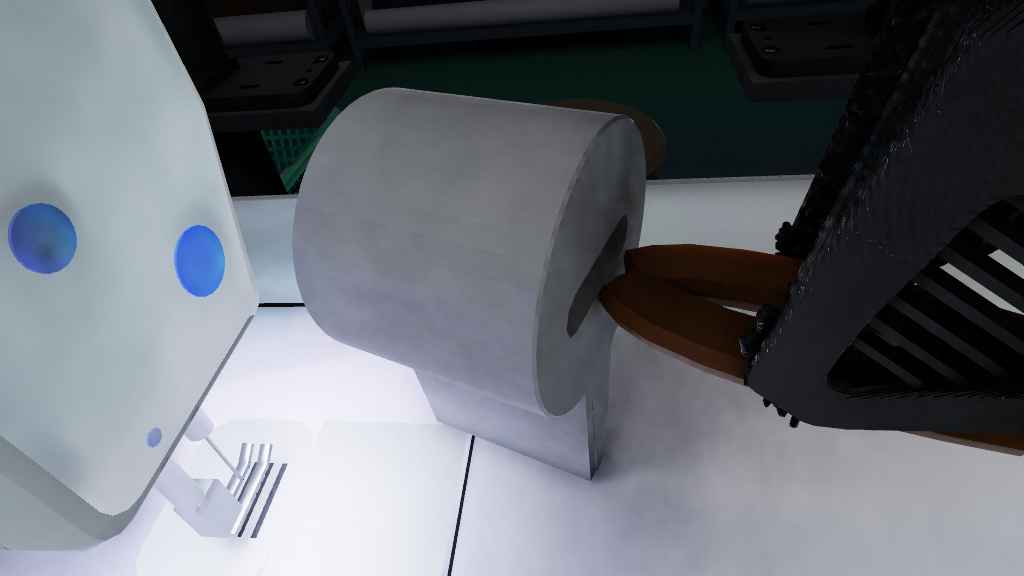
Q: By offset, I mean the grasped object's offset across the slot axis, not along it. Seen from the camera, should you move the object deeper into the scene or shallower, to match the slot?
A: Shallower

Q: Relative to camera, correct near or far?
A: Near

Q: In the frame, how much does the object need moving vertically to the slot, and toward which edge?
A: 0.7 mm, toward the top edge

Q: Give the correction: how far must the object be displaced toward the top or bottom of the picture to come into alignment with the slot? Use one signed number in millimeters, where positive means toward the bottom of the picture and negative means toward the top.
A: -0.7 mm

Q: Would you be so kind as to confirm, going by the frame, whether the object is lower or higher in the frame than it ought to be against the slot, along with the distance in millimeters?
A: Lower, 0.7 mm
